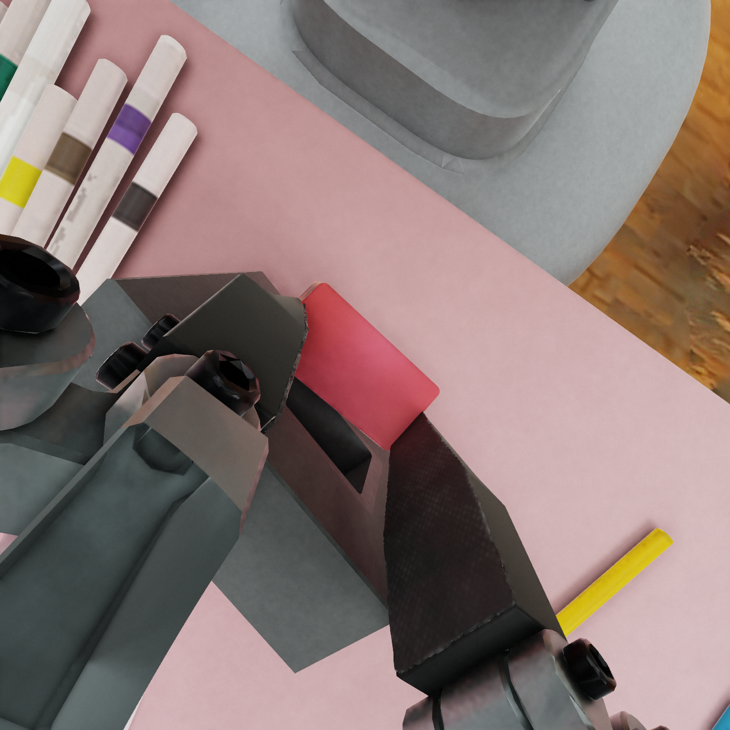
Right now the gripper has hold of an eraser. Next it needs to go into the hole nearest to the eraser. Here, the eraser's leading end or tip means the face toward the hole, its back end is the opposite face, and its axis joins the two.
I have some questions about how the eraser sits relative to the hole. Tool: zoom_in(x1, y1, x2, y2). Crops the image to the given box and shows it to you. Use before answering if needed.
zoom_in(170, 250, 470, 550)
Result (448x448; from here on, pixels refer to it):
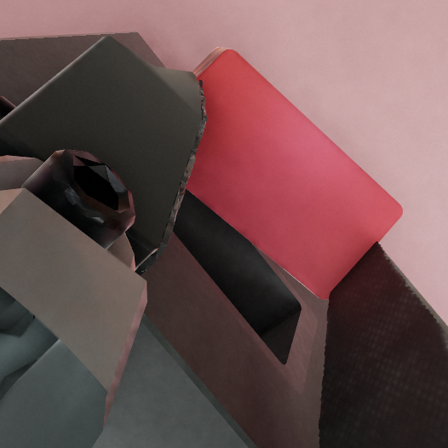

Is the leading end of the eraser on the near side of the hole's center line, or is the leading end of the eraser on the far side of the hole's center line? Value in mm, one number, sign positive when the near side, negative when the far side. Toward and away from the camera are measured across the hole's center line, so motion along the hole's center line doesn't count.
+0.2

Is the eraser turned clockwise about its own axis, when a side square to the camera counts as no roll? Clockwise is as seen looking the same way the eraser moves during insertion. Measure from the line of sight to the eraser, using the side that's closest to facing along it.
no

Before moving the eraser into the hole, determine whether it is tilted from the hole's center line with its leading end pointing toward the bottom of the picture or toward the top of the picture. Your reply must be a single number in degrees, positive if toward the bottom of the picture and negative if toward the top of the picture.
+11

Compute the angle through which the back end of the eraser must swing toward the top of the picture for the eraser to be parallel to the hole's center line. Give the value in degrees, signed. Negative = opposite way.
-11

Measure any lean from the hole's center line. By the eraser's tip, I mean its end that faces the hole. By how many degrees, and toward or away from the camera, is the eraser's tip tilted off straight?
14 degrees, toward the camera.

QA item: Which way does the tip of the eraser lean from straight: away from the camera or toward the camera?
The tip leans 14° toward the camera.

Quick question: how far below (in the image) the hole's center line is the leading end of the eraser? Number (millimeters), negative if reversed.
-0.4

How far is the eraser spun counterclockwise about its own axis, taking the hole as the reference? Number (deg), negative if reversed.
+13

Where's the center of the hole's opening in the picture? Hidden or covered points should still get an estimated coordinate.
(211, 232)

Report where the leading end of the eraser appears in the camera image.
(229, 216)

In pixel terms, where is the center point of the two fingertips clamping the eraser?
(271, 167)

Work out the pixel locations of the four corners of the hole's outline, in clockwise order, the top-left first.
(95, 138), (148, 116), (302, 306), (284, 367)

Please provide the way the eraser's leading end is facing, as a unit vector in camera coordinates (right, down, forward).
[-0.67, 0.74, 0.02]

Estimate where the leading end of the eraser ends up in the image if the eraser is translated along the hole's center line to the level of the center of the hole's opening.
(209, 230)
